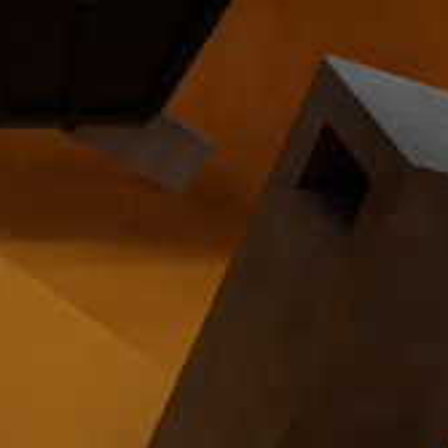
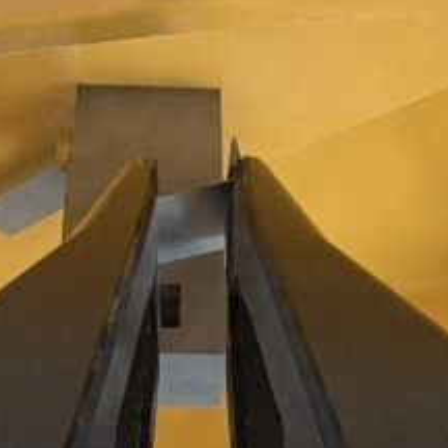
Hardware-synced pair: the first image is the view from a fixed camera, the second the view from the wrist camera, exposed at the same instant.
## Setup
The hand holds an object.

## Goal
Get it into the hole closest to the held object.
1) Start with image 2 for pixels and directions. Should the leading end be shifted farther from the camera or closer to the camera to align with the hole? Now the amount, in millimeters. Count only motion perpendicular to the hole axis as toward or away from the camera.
Closer, 4.2 mm
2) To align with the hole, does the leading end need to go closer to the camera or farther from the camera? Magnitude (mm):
Closer, 4.2 mm
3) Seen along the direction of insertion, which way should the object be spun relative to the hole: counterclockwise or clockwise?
It should be spun clockwise.
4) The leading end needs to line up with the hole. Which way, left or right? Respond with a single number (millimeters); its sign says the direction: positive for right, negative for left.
-8.0
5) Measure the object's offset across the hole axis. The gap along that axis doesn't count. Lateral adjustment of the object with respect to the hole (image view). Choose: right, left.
Left
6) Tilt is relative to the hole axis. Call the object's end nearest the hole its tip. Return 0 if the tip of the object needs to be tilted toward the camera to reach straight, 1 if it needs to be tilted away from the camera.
0
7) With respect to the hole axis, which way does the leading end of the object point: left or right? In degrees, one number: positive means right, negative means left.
+2
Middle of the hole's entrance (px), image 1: [332, 184]
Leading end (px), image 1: [173, 152]
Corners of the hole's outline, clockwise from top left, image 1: [326, 119], [372, 182], [338, 255], [295, 186]
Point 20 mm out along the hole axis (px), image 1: [145, 139]
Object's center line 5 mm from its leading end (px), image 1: [132, 131]
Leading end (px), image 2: [189, 237]
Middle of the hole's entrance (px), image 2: [135, 304]
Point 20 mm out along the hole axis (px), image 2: [136, 233]
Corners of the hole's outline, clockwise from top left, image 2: [90, 281], [181, 283], [181, 327], [88, 325]
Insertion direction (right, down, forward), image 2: [-0.12, 0.55, 0.82]
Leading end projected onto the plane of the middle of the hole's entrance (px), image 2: [184, 285]
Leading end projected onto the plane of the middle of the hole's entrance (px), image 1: [295, 182]
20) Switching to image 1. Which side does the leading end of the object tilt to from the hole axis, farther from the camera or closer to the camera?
Farther
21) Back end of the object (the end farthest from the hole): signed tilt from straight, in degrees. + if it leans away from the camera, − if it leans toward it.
-8°
